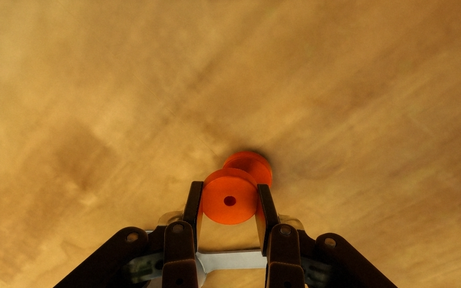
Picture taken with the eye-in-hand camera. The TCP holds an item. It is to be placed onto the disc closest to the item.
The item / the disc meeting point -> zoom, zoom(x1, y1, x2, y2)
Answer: zoom(150, 120, 270, 240)
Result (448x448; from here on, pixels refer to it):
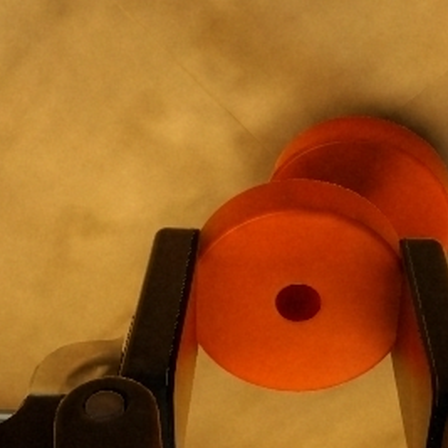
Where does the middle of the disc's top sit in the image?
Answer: [356, 225]
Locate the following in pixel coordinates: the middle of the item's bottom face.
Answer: [297, 268]
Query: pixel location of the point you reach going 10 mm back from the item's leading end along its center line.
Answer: [298, 305]
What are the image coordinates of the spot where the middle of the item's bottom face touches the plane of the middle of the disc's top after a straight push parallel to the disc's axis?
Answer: [314, 210]
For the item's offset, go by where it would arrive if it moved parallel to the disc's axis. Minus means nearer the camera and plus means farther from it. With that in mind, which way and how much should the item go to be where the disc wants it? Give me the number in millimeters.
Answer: +0.9 mm
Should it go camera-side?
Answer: No.
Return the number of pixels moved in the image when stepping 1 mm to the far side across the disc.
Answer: 4.5
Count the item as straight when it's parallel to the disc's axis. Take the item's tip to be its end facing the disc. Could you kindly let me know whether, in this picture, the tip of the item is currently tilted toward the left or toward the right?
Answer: The tip is tilted toward the left.
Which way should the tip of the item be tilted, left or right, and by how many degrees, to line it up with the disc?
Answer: Right, 10 degrees
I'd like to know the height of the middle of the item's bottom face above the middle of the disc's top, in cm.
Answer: 1.86
